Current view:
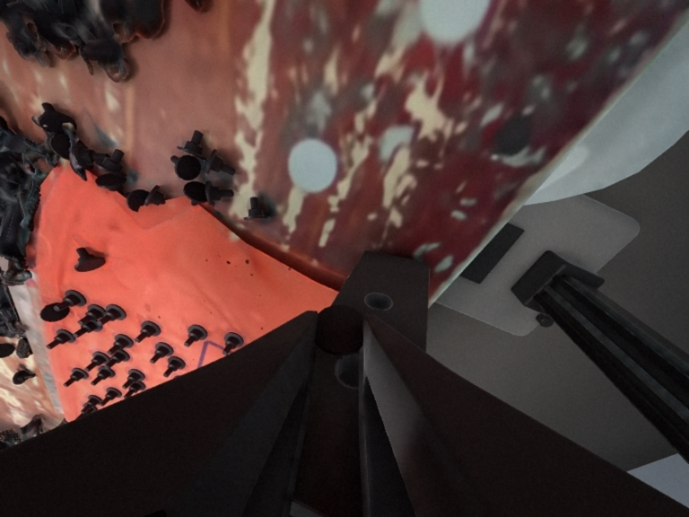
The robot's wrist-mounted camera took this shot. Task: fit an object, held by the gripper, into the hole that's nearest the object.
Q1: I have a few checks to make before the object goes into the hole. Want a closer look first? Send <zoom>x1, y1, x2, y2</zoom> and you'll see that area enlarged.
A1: <zoom>250, 300, 400, 450</zoom>
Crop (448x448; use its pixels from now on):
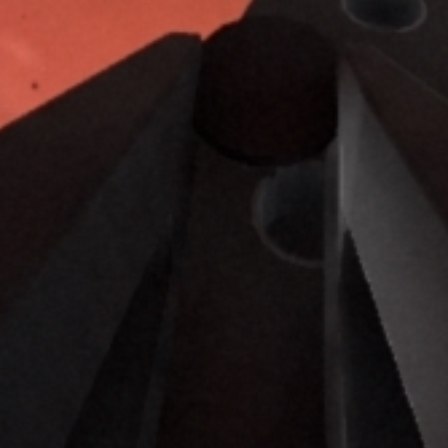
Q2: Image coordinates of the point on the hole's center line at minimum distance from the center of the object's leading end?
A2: (320, 152)
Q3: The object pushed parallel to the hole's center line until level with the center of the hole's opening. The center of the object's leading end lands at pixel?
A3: (256, 217)
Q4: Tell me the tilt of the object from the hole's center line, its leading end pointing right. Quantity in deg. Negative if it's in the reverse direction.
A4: -1
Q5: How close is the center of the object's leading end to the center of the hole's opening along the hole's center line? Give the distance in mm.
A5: 8.3 mm
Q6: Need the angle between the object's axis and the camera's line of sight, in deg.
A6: 29
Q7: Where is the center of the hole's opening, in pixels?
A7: (312, 209)
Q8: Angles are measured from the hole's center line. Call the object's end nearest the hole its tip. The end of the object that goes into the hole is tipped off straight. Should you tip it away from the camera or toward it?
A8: toward
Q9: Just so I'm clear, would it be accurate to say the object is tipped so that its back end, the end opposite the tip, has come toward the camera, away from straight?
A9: Yes
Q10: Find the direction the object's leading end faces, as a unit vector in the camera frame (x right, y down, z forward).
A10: [-0.07, 0.77, 0.64]
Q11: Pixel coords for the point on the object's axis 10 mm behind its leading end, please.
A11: (266, 100)
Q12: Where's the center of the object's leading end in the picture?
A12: (261, 160)
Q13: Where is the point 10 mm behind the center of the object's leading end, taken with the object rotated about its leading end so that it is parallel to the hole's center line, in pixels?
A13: (267, 81)
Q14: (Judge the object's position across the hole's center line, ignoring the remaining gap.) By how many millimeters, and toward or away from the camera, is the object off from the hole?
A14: 1.8 mm toward the camera.
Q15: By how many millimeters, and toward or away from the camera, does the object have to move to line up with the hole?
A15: 1.8 mm away from the camera.
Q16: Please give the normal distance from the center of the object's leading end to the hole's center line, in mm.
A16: 5.9
